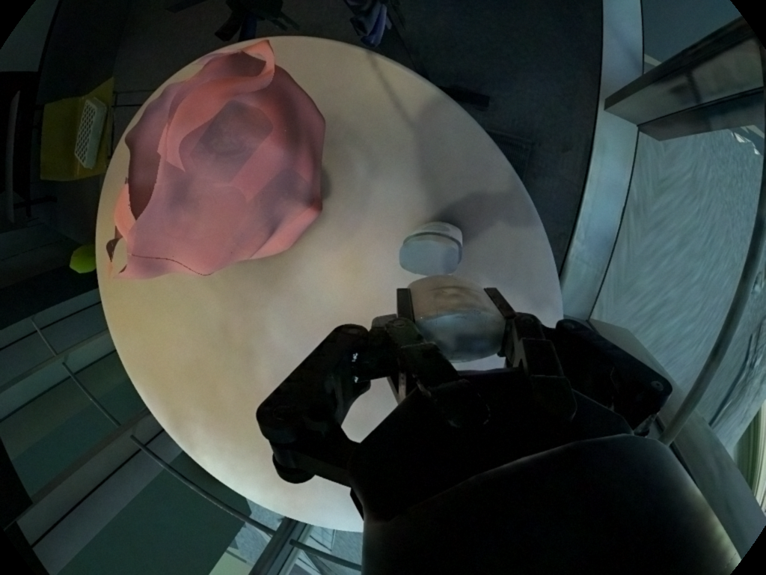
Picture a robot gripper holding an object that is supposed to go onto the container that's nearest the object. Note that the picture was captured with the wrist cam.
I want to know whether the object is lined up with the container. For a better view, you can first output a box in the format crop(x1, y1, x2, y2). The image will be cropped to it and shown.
crop(370, 210, 520, 360)
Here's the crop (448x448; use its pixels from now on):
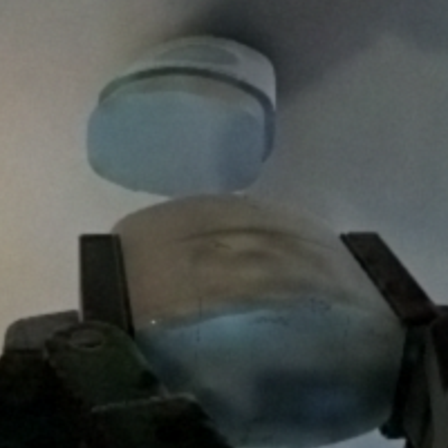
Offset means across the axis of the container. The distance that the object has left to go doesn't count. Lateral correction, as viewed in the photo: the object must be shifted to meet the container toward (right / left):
Left
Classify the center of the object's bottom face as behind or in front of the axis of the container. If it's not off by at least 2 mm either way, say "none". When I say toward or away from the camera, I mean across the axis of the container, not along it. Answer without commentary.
Behind
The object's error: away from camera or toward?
Away from the camera.
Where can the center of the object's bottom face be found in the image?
(222, 264)
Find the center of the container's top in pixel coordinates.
(174, 145)
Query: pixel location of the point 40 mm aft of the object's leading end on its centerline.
(260, 367)
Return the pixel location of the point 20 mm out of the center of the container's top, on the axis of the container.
(163, 166)
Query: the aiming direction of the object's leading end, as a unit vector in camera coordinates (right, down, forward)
[0.03, -0.36, 0.93]
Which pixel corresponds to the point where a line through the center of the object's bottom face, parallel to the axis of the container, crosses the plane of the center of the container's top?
(232, 212)
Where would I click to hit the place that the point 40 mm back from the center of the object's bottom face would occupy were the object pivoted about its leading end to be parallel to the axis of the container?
(205, 353)
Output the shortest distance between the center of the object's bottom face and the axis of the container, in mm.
20 mm
